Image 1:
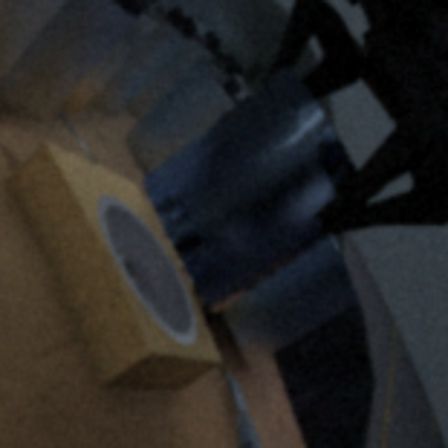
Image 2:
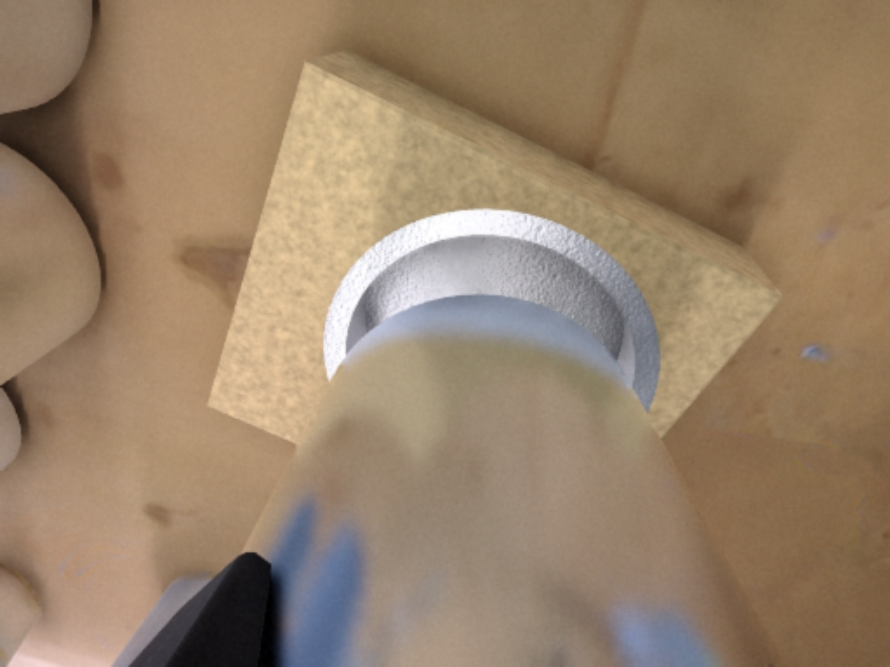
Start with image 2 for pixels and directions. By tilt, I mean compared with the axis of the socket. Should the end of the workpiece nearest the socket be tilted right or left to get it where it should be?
right

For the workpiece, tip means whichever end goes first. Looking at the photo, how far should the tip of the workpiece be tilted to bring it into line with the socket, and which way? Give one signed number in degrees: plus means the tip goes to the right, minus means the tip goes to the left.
4°

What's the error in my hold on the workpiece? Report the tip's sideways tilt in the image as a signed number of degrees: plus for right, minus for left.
-4°

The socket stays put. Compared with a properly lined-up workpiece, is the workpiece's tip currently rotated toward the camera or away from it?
The tip is rotated 8° away from the camera.

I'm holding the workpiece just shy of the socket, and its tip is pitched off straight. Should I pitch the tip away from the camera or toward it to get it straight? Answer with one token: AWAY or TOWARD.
TOWARD

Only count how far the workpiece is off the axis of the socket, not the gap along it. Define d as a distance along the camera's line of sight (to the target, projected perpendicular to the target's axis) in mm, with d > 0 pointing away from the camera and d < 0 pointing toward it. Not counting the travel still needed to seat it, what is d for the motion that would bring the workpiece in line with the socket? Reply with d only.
-6

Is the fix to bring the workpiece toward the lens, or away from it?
Toward the lens, 6 mm.
